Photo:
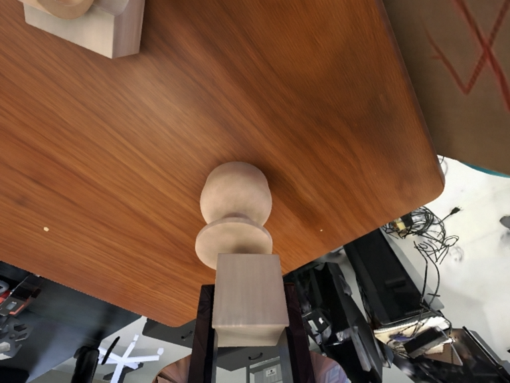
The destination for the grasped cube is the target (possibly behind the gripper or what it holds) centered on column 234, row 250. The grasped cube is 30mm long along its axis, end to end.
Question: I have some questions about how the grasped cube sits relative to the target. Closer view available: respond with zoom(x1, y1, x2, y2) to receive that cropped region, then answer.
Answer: zoom(180, 200, 340, 360)
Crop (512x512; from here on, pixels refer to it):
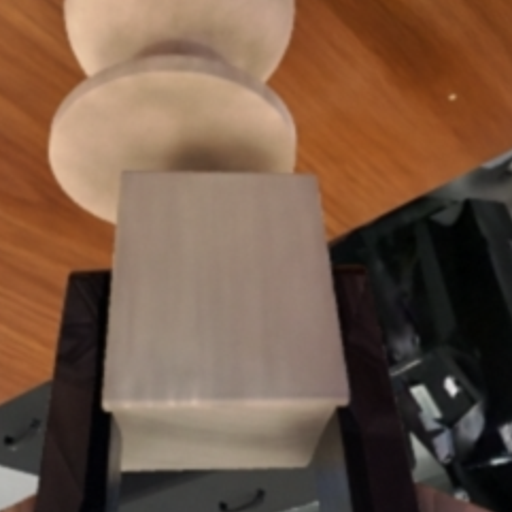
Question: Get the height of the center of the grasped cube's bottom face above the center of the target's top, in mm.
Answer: 9.4
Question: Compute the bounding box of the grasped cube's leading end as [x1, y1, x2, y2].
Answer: [120, 166, 317, 262]
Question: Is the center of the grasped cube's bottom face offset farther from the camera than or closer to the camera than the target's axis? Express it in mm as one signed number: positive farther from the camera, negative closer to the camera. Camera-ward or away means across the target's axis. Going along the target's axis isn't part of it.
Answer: 2.1
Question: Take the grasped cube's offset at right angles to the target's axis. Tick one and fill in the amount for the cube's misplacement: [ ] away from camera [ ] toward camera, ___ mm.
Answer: Away from camera, 2.1 mm
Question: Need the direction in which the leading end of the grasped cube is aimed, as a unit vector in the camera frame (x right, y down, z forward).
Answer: [-0.04, -0.68, 0.73]
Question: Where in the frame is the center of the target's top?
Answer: (173, 161)
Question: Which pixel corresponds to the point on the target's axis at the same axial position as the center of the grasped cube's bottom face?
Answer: (171, 211)
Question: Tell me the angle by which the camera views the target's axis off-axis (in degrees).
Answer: 51
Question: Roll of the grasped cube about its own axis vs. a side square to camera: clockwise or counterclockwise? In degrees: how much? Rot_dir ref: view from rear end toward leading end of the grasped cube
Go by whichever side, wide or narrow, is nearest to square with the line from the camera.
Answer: 5 deg clockwise
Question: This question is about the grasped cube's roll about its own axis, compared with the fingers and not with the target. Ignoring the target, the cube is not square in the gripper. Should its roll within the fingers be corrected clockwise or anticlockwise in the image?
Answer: Anticlockwise
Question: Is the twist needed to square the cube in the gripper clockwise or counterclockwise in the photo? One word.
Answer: counterclockwise
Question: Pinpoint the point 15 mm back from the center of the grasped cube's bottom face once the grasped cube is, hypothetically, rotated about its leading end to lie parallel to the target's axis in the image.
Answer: (212, 313)
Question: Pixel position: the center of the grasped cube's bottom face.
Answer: (211, 219)
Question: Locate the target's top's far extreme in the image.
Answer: (173, 235)
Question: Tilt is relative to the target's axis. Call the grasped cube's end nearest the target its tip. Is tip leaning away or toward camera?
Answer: toward
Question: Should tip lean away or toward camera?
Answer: away
